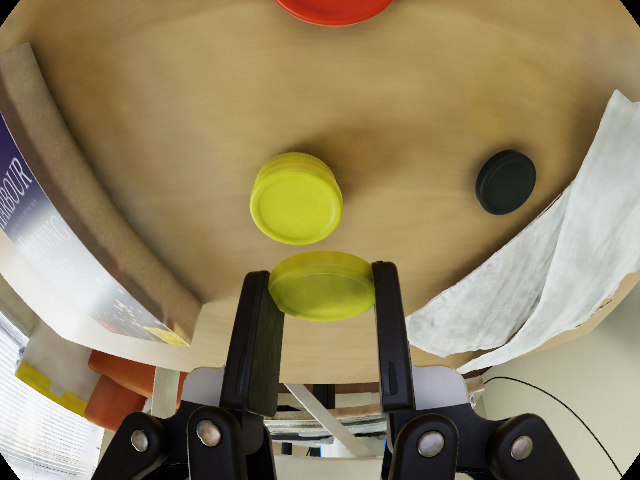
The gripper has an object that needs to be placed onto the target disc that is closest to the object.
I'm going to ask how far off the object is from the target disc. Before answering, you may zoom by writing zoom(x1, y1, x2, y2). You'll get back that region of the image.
zoom(150, 60, 430, 340)
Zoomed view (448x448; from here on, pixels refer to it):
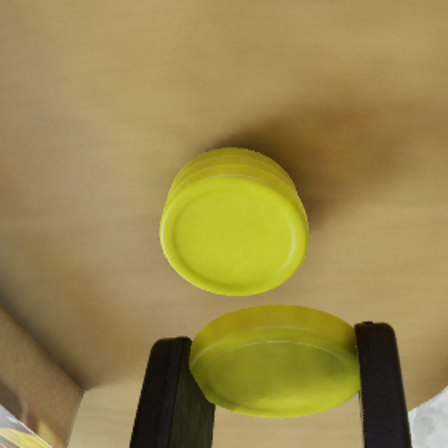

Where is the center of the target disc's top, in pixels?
(233, 243)

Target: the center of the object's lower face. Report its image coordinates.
(278, 356)

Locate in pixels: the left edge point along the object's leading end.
(190, 351)

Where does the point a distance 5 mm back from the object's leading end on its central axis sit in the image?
(278, 380)

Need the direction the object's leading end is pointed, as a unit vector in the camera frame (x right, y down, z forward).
[0.01, -0.75, 0.66]

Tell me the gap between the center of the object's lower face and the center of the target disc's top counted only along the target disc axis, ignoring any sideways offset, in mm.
23.3 mm

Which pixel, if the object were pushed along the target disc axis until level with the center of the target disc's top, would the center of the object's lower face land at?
(277, 273)

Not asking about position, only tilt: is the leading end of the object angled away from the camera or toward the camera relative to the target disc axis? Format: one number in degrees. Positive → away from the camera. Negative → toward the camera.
-7

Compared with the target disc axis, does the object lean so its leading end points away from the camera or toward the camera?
Toward

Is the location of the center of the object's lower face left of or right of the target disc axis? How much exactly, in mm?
Right, 9.8 mm

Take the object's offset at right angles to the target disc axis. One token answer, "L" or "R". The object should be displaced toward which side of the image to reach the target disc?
L

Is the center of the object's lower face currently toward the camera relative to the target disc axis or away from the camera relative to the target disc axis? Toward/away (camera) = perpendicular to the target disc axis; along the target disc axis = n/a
Away

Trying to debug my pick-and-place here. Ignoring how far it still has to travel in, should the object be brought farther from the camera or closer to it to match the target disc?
Closer
